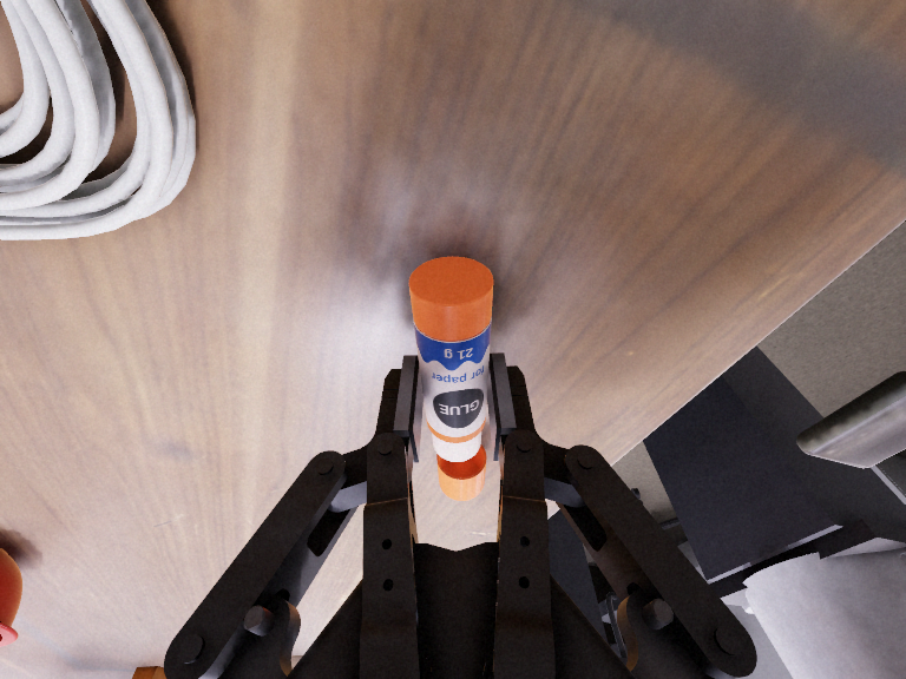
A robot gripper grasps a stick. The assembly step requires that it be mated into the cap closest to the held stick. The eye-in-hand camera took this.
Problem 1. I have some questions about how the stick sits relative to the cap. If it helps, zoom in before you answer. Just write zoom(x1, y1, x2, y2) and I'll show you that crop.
zoom(260, 310, 550, 600)
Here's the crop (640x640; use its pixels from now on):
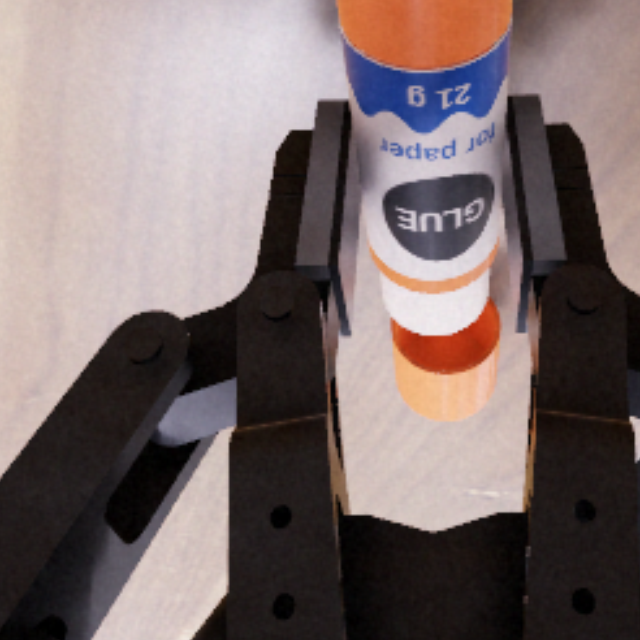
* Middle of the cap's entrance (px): [445, 323]
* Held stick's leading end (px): [435, 286]
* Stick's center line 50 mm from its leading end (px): [430, 145]
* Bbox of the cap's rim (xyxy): [396, 281, 494, 368]
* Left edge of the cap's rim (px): [395, 323]
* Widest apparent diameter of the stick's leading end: 107 px
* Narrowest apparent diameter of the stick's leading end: 94 px
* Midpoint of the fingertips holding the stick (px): [429, 155]
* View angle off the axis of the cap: 32°
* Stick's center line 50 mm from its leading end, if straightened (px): [432, 133]
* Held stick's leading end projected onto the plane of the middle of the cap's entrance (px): [436, 339]
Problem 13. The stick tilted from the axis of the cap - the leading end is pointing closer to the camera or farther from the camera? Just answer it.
Farther
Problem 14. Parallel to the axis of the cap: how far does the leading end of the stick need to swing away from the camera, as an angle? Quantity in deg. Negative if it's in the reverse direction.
-3
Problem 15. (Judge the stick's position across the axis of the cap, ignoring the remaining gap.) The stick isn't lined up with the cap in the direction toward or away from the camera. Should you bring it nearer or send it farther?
Farther
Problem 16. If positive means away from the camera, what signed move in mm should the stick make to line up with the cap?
+4.6 mm
